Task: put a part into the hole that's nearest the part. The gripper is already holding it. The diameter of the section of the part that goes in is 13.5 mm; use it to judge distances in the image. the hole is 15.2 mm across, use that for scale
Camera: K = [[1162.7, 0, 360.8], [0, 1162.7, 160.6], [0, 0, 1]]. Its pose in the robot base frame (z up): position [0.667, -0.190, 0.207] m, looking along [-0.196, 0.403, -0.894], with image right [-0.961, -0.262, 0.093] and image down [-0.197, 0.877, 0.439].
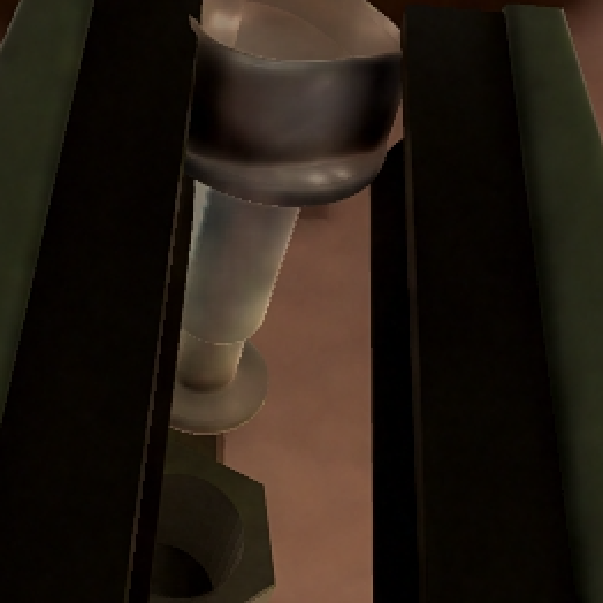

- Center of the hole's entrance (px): (178, 533)
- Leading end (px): (196, 383)
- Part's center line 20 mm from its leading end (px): (238, 228)
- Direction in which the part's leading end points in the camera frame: [-0.26, 0.77, 0.58]
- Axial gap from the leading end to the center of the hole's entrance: 29 mm
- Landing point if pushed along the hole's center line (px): (149, 529)
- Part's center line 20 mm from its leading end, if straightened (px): (240, 246)

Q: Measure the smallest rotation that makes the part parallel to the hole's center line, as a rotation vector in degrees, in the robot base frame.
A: [-6, 0, -1]

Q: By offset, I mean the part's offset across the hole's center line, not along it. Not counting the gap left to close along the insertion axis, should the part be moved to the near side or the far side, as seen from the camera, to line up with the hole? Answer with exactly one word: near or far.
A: far

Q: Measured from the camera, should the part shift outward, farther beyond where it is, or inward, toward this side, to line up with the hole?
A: Outward

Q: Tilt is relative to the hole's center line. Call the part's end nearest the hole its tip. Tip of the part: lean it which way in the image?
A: Left

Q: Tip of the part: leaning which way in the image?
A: Right

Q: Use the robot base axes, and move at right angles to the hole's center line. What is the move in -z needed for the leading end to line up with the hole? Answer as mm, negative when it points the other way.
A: 0

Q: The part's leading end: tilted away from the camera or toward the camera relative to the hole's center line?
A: Toward

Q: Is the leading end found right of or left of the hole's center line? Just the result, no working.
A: Left

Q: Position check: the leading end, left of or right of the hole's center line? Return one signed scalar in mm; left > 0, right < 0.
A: 3

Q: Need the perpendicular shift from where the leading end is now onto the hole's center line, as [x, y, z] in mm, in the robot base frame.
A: [-3.2, 0.0, 0.0]
